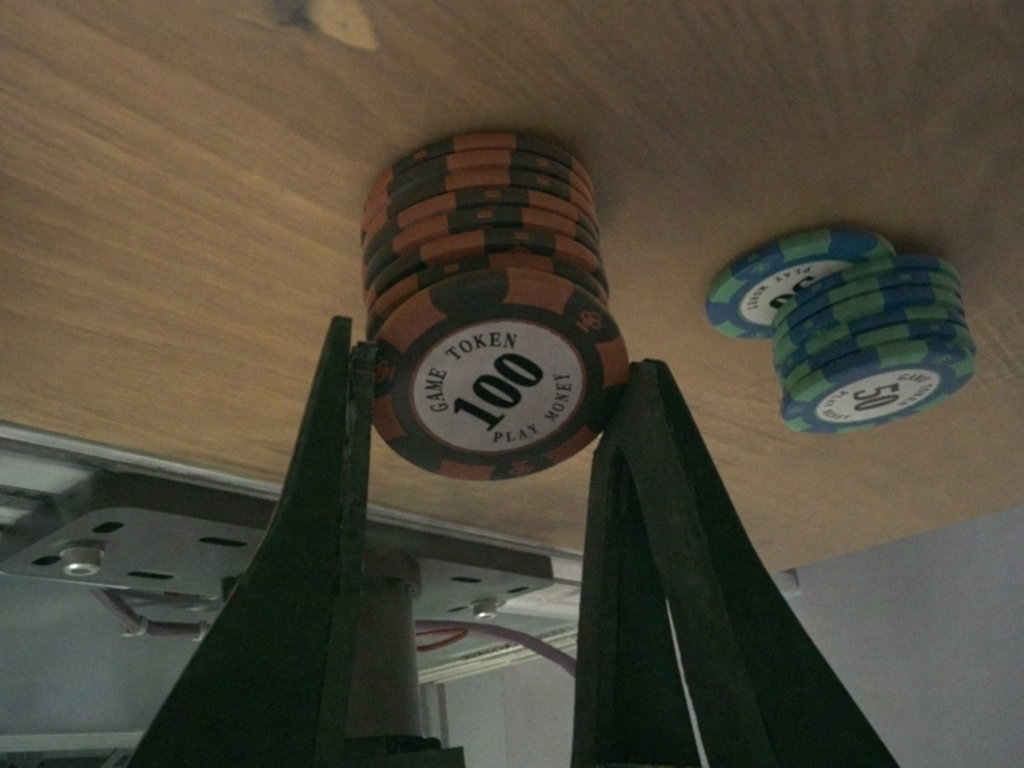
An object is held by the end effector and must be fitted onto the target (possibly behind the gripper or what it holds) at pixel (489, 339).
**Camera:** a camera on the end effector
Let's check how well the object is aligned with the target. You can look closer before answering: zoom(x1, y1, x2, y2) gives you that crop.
zoom(230, 150, 680, 600)
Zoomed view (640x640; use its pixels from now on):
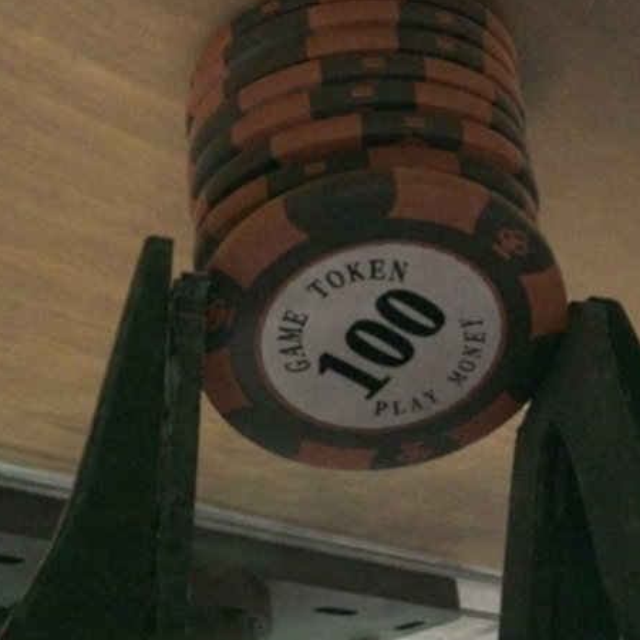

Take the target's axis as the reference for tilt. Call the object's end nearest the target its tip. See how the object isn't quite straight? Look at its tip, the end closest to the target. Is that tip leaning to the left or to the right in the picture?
Left

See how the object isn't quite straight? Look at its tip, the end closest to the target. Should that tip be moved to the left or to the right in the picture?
Right

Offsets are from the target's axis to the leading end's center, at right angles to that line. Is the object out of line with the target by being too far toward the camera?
Yes

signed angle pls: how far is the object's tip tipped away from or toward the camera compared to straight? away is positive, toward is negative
+23°

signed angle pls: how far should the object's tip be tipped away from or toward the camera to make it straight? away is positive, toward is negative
-23°

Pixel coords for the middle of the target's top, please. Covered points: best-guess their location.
(369, 269)

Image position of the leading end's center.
(378, 322)

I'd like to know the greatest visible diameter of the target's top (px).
350

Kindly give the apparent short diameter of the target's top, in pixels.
168

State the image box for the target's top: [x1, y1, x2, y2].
[193, 172, 540, 345]

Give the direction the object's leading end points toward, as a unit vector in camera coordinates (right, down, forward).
[-0.13, -0.65, 0.75]

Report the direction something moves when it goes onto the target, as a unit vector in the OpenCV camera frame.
[-0.13, -0.89, 0.43]

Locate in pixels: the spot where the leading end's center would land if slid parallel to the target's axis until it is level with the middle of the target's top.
(367, 241)

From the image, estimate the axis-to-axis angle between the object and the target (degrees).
23
